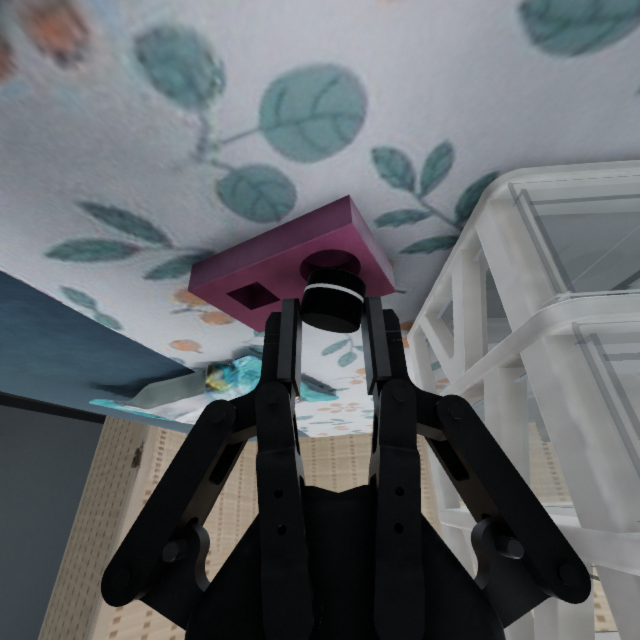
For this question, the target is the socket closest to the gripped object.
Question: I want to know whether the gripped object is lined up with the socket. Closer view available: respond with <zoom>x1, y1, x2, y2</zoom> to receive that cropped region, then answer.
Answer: <zoom>260, 210, 410, 360</zoom>
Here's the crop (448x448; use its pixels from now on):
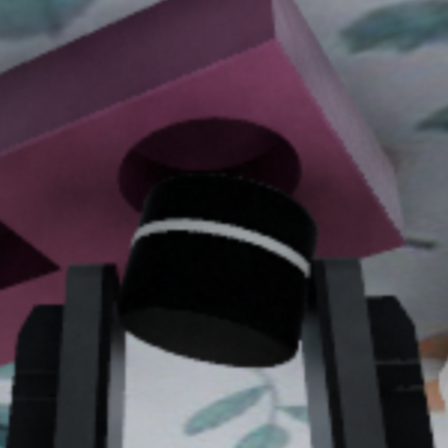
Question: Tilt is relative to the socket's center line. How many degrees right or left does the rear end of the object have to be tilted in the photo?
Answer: 16° right.
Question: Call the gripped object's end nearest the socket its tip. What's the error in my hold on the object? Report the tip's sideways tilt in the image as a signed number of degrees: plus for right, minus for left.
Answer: 16°
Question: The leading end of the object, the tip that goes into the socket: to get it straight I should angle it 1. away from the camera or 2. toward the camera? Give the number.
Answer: 1
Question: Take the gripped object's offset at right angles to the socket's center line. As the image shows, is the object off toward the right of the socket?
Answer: Yes
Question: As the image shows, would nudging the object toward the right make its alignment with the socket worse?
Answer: Yes
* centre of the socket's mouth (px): [209, 178]
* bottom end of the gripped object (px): [233, 210]
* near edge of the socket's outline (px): [204, 117]
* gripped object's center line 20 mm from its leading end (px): [205, 333]
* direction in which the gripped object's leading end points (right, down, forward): [0.22, -0.93, 0.28]
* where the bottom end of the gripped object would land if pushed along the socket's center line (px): [230, 171]
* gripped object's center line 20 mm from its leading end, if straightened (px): [242, 326]
